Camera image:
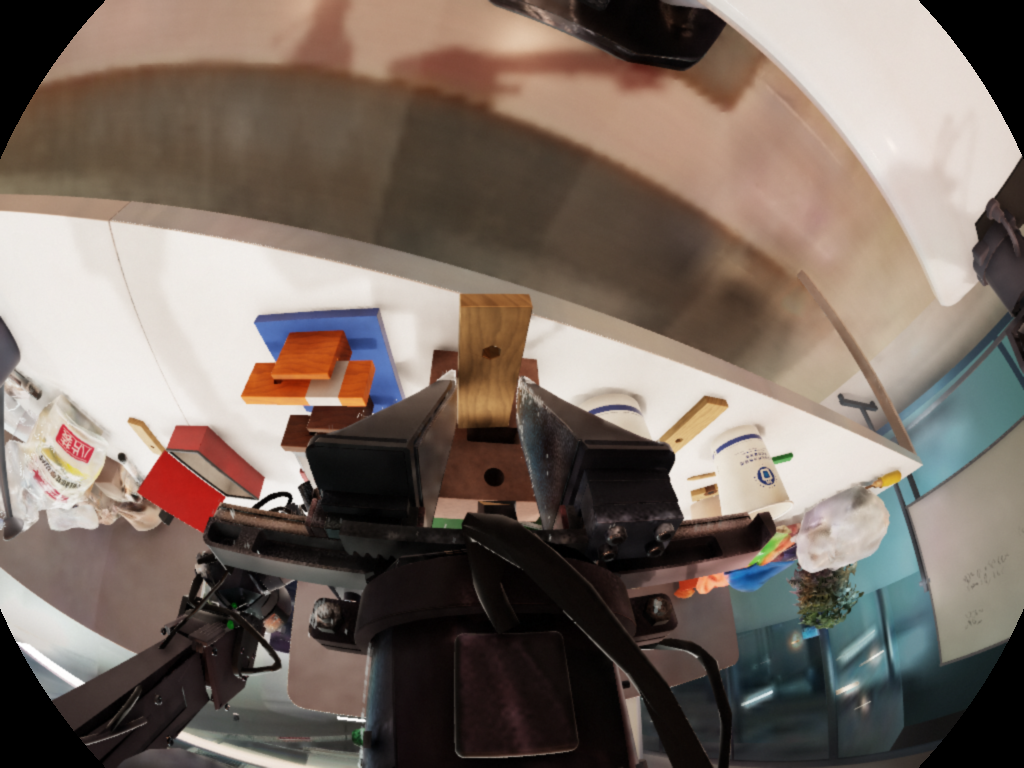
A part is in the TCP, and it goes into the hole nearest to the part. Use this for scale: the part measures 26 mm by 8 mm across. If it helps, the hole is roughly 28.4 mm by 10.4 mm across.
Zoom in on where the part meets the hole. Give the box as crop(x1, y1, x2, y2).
crop(340, 290, 560, 510)
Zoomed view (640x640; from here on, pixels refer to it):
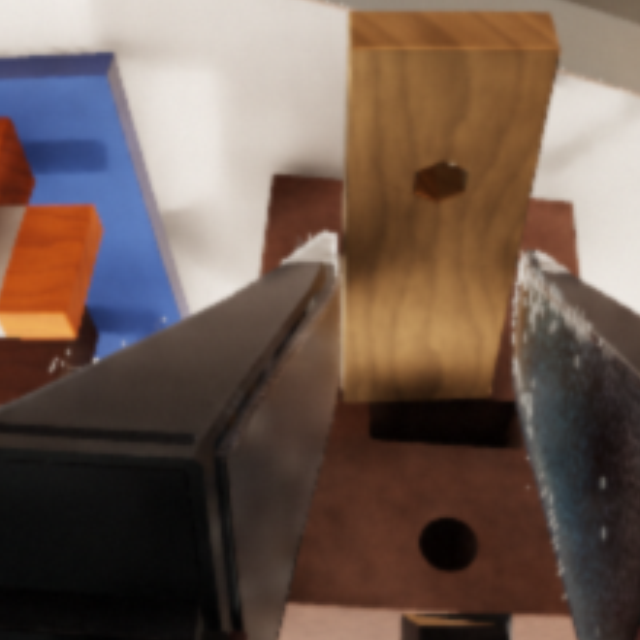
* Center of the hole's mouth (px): (447, 420)
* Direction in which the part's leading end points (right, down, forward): [-0.12, 0.62, 0.78]

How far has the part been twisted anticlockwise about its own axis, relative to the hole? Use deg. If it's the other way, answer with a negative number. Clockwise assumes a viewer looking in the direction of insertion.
5.2

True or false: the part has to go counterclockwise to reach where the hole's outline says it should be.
False.
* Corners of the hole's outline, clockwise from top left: (370, 390), (521, 401), (524, 449), (369, 439)

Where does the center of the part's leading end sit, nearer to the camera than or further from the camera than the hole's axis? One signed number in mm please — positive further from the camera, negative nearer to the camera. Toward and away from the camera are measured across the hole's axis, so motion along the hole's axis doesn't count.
0.8

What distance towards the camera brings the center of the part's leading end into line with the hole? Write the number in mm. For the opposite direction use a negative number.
0.8

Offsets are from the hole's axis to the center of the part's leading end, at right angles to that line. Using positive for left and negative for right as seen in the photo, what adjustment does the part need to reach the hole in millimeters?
-7.3 mm

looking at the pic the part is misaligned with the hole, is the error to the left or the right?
to the left
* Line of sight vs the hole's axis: 31.6°
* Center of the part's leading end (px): (414, 382)
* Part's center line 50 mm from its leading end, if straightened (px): (458, 195)
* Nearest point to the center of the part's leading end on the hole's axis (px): (454, 396)

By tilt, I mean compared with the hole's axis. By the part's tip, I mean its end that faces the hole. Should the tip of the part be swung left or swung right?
It should be swung left.
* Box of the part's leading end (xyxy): [340, 361, 490, 404]
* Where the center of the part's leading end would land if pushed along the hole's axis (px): (409, 407)
